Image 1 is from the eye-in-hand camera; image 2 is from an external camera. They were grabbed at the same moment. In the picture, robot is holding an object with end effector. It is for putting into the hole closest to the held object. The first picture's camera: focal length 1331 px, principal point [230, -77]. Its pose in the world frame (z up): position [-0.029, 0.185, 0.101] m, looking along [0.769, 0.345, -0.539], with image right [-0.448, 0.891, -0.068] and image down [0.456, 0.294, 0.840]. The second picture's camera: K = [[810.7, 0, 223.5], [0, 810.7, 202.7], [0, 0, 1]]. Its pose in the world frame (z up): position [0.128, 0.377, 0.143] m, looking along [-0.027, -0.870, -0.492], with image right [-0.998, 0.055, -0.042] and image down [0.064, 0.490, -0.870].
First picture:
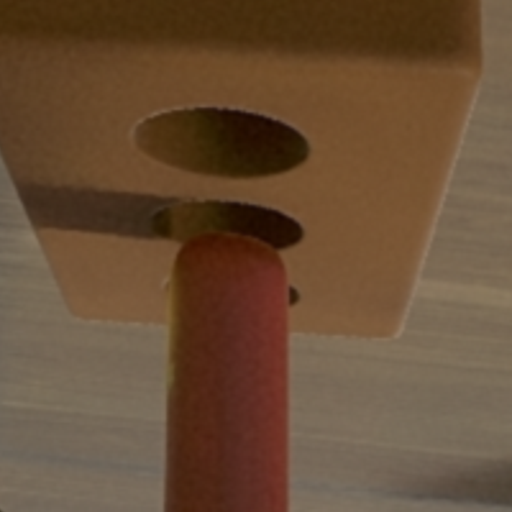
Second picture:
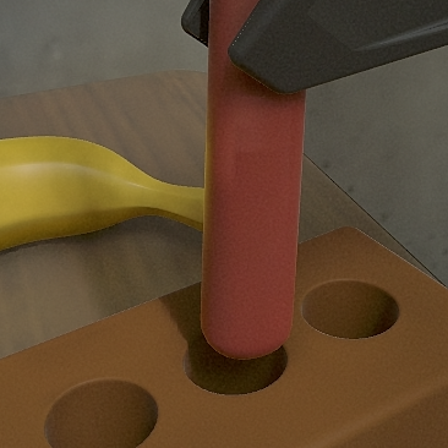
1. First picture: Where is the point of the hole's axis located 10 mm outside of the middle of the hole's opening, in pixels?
[220, 304]

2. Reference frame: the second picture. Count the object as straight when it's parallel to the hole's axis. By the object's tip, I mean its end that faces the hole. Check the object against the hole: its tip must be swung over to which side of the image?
Right

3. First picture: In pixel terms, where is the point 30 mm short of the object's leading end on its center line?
[206, 484]

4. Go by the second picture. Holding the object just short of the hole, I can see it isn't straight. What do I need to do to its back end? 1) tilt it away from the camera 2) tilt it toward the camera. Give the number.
2

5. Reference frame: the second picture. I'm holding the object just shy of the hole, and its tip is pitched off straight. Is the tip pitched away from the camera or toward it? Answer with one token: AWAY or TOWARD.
TOWARD

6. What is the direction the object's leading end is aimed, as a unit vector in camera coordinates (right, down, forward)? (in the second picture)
[0.00, 0.89, 0.45]

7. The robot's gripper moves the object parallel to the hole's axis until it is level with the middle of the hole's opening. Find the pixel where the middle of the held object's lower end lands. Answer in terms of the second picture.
[245, 355]

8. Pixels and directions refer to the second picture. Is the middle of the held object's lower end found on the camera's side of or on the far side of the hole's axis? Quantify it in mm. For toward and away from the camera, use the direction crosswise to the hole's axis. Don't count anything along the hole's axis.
far side, 1 mm

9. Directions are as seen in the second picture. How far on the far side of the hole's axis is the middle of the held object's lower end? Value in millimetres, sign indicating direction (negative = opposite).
1

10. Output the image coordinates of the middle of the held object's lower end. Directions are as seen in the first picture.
[229, 240]

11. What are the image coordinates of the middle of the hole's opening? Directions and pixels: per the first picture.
[226, 228]

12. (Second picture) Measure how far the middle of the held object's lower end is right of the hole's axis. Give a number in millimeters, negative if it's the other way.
2

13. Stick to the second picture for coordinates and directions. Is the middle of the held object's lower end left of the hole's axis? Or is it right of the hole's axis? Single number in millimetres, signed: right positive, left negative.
2

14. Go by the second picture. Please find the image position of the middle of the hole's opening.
[234, 358]

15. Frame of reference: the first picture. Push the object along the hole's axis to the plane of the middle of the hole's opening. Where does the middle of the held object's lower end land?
[230, 223]

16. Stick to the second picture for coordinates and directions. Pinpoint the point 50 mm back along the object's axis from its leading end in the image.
[248, 97]

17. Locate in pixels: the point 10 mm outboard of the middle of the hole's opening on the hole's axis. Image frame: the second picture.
[232, 316]

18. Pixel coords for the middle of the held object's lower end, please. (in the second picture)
[245, 346]

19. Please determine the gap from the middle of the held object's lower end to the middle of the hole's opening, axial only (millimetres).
2 mm
